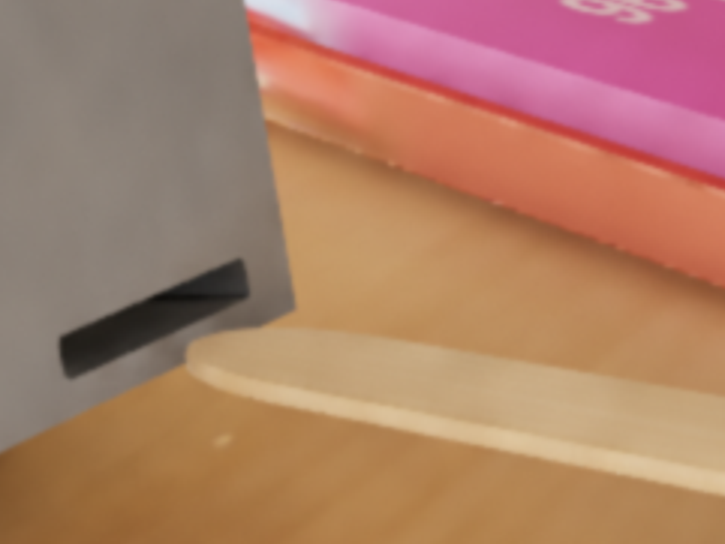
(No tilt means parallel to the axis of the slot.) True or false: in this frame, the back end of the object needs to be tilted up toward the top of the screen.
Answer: True
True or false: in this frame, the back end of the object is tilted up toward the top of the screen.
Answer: False
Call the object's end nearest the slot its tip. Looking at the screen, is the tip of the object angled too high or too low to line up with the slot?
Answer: Too high
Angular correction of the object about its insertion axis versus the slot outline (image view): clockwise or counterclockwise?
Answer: counterclockwise
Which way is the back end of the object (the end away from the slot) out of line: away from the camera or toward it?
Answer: Away from the camera
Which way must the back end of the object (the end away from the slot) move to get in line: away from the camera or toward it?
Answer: Toward it
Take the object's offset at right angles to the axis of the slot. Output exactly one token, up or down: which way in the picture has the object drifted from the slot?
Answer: down
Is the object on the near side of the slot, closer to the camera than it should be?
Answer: No
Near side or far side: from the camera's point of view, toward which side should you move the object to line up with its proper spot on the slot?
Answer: Near side
